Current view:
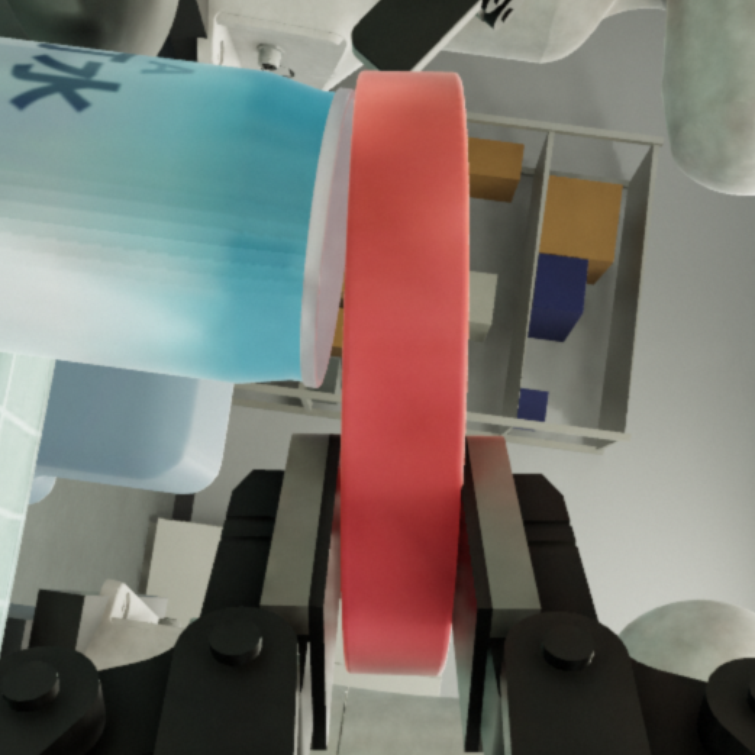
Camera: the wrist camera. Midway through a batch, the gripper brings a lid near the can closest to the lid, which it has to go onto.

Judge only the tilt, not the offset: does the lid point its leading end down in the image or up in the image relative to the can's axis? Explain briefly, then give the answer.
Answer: Leading end at (355, 379)
10 mm back along its center line: (415, 380)
If it were straight, that would be at (414, 387)
The difference has a component of 6.6 px up in the image
At about 5.96 px/mm, that's 6.6 / 5.96 = 1.1 mm
Its back end leans asin(1.1 / 10) = 6° that way, so its leading end points down in the image
Answer: Down

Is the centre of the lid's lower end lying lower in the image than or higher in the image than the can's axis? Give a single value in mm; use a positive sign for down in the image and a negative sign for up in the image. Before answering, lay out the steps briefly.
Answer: Leading end at (355, 379), can at (337, 244)
Gap along the axis ≈ 6.2 mm
Pushed straight on, it lands at (319, 374)
Its miss has a component of 131.8 px down in the image
Scale that way ≈ 5.98 px/mm
Offset = 131.8 / 5.98 = 22.0 mm
Answer: +22.0

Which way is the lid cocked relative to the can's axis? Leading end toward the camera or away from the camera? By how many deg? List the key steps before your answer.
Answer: If it were straight, the lid would be seen about 87° from end-on
It's seen about 88° from end-on
Its back end leans 88 - 87 = 1° away from the camera, so its leading end points toward the camera
Answer: Toward, 1°

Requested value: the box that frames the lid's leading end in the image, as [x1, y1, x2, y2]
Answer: [340, 71, 365, 673]

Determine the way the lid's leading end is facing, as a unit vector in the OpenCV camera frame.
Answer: [-1.00, -0.02, 0.02]
